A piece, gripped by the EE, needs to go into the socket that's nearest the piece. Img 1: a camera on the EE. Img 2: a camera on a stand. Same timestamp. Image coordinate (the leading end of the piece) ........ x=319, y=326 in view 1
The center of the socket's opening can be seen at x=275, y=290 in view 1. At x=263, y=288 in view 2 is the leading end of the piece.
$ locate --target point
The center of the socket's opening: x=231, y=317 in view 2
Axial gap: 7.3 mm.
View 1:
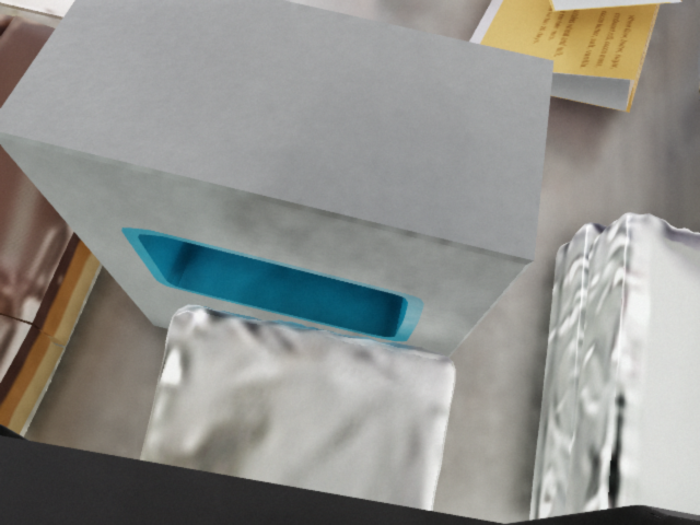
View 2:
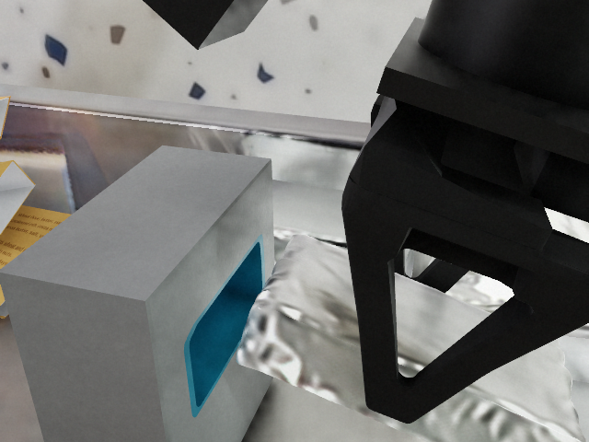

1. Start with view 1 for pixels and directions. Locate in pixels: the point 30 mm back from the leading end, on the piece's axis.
x=289, y=472

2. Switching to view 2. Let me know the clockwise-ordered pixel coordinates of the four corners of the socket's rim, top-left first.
x=260, y=237, x=263, y=303, x=196, y=412, x=188, y=336

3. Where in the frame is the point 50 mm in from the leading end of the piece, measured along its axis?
x=400, y=347

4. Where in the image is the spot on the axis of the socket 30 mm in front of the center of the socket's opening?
x=317, y=334

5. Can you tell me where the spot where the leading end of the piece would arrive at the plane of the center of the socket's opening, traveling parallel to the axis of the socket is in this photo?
x=243, y=285

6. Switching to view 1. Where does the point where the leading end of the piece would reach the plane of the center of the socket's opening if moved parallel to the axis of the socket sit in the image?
x=328, y=295

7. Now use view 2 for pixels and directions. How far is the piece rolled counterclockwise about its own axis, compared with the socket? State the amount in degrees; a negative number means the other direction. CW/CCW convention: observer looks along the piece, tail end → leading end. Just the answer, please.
-8

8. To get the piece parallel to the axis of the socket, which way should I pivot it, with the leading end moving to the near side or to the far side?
far side

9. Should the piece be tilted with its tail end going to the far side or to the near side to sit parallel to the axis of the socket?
near side

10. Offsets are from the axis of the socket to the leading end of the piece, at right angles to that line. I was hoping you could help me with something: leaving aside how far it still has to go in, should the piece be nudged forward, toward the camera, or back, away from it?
forward

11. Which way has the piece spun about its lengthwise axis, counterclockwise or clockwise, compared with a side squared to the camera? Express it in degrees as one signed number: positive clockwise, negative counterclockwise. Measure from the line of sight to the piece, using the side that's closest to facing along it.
-32

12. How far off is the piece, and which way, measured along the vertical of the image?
11.6 mm toward the top

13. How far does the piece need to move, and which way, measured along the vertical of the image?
11.6 mm toward the bottom

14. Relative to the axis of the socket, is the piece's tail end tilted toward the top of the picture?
no
